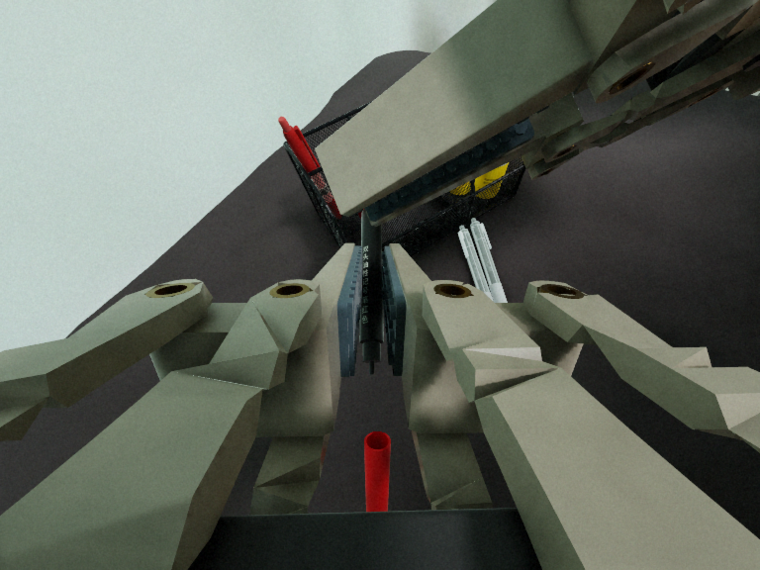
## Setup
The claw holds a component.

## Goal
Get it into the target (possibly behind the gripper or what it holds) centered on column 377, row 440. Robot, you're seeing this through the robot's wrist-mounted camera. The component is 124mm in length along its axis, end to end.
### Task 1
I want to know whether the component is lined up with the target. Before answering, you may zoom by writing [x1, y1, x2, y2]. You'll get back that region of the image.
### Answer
[260, 290, 450, 480]
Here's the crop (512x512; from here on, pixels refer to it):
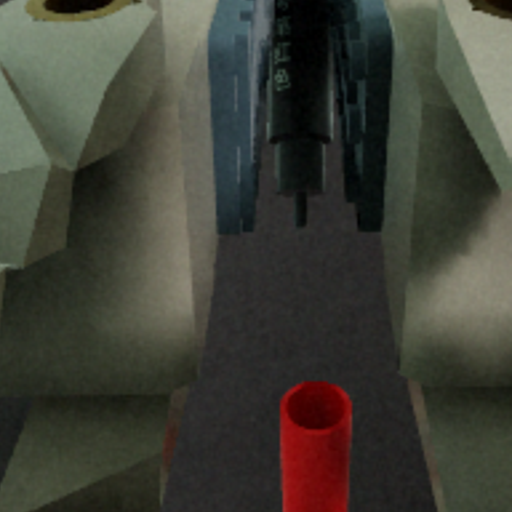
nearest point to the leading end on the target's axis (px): (317, 236)
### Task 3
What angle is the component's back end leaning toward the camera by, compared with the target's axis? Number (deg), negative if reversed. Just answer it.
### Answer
-33
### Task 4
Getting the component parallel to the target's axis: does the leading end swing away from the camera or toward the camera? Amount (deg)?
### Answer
33 degrees away
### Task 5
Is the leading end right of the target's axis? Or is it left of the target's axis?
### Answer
left
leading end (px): (300, 229)
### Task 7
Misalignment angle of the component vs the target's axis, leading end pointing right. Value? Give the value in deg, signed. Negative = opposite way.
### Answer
1
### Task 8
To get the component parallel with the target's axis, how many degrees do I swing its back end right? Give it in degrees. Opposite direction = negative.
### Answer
1
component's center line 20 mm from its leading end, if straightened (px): (301, 80)
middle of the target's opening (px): (315, 406)
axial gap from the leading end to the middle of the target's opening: 23.7 mm
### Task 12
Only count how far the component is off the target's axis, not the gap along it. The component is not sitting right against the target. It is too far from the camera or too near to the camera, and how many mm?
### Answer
Too far from the camera, by 1.9 mm.
